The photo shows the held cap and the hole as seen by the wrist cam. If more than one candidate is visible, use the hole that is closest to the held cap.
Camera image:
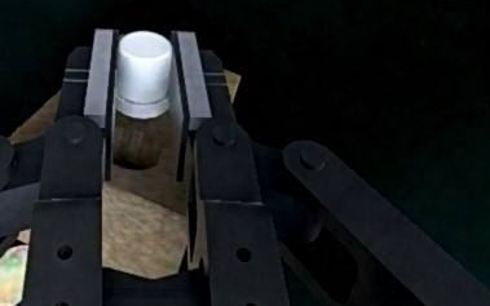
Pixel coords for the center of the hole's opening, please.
(128, 147)
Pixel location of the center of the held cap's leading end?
(140, 97)
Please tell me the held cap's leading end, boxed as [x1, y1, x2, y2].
[109, 78, 171, 119]
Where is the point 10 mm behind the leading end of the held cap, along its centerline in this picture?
(143, 70)
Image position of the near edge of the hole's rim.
(123, 168)
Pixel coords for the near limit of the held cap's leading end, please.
(136, 118)
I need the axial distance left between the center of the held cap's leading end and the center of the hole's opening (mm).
12 mm
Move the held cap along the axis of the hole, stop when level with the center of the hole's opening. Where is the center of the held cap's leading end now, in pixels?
(131, 132)
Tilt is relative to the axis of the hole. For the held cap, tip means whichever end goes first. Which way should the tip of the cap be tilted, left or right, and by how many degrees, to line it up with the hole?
Left, 8 degrees
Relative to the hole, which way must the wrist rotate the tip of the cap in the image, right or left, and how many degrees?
Left, 8 degrees
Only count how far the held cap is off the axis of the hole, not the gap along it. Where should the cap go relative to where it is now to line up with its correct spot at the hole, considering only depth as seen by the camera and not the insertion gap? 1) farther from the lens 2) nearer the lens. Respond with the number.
2
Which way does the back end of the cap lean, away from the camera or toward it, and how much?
Toward the camera, 11 degrees.
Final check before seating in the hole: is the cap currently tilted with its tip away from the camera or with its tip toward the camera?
It is tilted with its tip 11° away from the camera.
